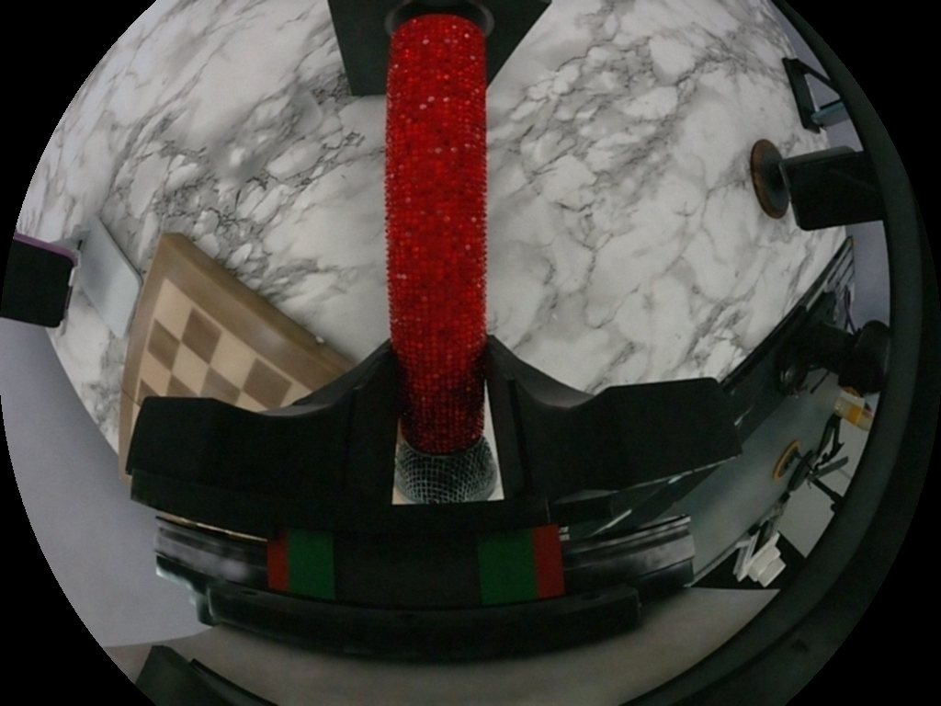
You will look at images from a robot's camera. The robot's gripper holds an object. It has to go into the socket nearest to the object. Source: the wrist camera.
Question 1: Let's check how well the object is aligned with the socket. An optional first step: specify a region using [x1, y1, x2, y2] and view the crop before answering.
[220, 0, 620, 400]
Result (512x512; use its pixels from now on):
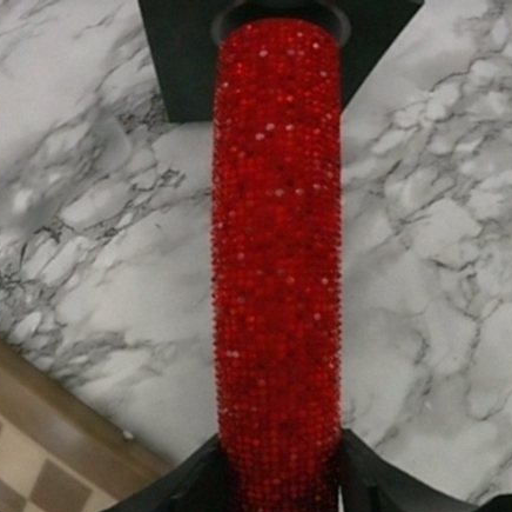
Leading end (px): [279, 47]
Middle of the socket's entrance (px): [280, 32]
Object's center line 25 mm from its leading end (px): [277, 104]
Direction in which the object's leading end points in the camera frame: [0.00, -0.94, -0.34]
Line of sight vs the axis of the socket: 52 degrees
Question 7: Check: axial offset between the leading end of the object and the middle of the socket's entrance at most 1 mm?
No
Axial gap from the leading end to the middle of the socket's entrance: 9 mm
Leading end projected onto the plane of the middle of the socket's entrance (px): [279, 28]
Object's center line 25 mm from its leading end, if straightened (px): [276, 104]
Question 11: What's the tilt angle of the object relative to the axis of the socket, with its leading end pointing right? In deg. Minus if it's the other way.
0
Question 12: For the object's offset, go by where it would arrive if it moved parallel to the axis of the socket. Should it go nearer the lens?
No
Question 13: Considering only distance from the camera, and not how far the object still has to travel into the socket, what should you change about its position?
Move it farther from the camera
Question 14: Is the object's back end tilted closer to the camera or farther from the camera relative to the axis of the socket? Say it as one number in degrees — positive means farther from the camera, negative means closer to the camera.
1
